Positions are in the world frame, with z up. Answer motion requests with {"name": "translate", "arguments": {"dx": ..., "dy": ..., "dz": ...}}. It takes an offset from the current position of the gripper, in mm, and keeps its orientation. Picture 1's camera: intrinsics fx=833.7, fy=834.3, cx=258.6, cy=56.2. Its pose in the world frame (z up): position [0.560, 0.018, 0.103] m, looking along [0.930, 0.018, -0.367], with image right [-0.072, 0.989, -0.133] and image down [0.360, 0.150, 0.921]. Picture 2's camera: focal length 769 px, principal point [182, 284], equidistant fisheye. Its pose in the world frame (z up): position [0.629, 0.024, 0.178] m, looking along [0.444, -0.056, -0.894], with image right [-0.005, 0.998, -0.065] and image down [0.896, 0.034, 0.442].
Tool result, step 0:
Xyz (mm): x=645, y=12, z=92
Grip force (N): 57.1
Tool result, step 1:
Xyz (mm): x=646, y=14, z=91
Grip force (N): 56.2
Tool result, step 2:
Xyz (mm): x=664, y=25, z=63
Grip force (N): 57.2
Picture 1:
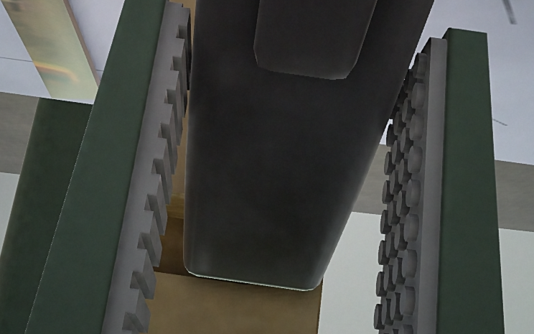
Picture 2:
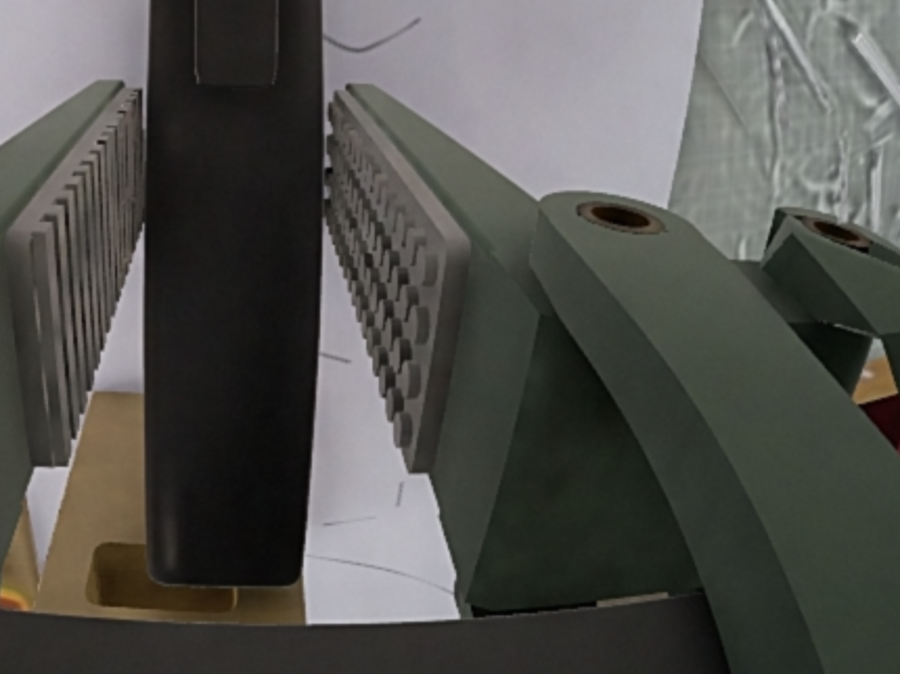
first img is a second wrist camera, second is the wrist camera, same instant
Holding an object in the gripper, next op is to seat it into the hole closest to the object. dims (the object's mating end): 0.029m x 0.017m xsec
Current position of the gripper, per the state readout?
x=664, y=25, z=63
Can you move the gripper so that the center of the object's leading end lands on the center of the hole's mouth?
{"name": "translate", "arguments": {"dx": 6, "dy": -12, "dz": -2}}
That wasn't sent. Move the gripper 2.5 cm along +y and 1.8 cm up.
{"name": "translate", "arguments": {"dx": 0, "dy": 25, "dz": 18}}
